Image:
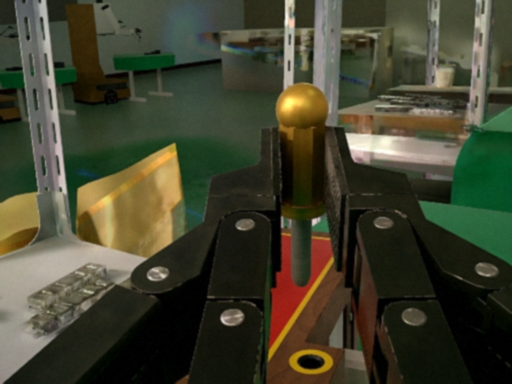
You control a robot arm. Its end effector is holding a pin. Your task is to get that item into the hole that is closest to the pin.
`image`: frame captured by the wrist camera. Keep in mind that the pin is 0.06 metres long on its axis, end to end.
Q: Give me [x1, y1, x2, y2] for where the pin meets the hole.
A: [180, 164, 400, 384]
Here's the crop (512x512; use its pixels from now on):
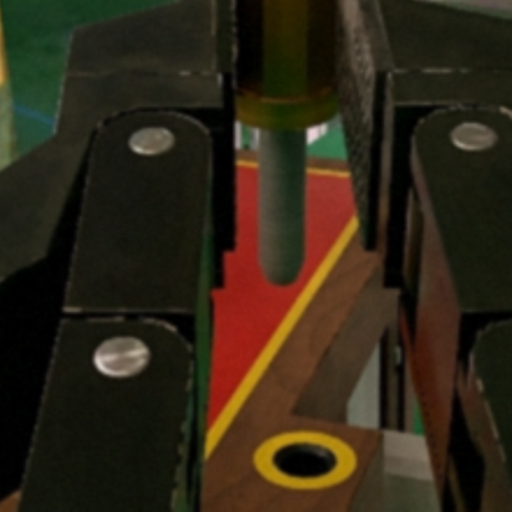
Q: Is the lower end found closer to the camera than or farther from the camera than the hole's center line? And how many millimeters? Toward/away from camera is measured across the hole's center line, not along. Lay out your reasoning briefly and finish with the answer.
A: Lower end at (281, 279), hole at (304, 459)
Gap along the axis ≈ 22.6 mm
Pushed straight in, it lands at (283, 434)
Its miss has a component of 24.6 px farther from the camera
Scale that way ≈ 4.25 px/mm
Offset = 24.6 / 4.25 = 5.8 mm
Final answer: Farther, 5.8 mm
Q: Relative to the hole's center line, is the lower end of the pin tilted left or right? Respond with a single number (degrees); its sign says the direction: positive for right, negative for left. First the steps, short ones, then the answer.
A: Lower end at (281, 279)
30 mm back along its center line: (282, 61)
If it were straight, that would be at (277, 54)
The difference has a component of 5.3 px right
At about 8.33 px/mm, that's 5.3 / 8.33 = 0.6 mm
Its upper end leans asin(0.6 / 30) = 1° that way, so its lower end points left
Final answer: -1
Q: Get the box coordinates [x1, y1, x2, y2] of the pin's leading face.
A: [261, 269, 300, 289]
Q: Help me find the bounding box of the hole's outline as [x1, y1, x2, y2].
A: [276, 444, 333, 475]
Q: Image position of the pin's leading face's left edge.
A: (261, 278)
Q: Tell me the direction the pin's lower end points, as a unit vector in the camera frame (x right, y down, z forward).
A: [0.02, 0.92, 0.38]
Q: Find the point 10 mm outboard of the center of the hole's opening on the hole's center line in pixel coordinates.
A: (304, 390)
